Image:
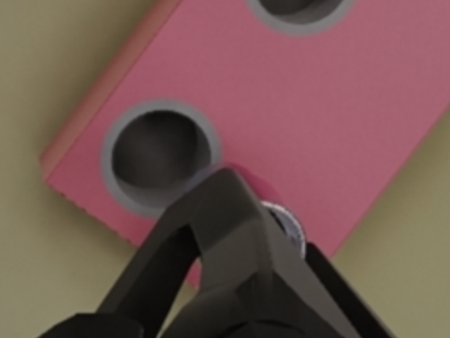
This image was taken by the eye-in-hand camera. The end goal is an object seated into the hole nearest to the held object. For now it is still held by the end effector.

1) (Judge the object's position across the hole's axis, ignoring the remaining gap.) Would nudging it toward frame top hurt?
No
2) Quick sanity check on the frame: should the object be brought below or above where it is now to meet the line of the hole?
Above
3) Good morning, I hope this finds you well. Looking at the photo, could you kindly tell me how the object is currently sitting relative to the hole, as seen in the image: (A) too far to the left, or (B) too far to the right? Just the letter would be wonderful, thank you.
B
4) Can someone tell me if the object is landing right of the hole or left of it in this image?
It's landing right of it.
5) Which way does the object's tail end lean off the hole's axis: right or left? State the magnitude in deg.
Right, 1 deg
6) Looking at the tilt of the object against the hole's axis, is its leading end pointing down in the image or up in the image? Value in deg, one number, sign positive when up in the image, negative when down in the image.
5
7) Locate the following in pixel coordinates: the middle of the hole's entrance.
(161, 159)
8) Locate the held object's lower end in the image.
(221, 199)
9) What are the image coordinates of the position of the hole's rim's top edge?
(161, 109)
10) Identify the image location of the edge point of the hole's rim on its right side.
(211, 158)
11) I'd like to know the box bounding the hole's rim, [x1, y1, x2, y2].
[111, 110, 211, 208]
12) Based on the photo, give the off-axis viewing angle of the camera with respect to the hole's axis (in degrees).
15 deg
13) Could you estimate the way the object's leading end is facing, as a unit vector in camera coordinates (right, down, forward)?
[-0.15, -0.29, 0.95]
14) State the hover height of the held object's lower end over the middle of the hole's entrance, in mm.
6.0 mm
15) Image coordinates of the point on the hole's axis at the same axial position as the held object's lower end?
(166, 167)
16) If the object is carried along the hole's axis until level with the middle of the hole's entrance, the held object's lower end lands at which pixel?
(215, 191)
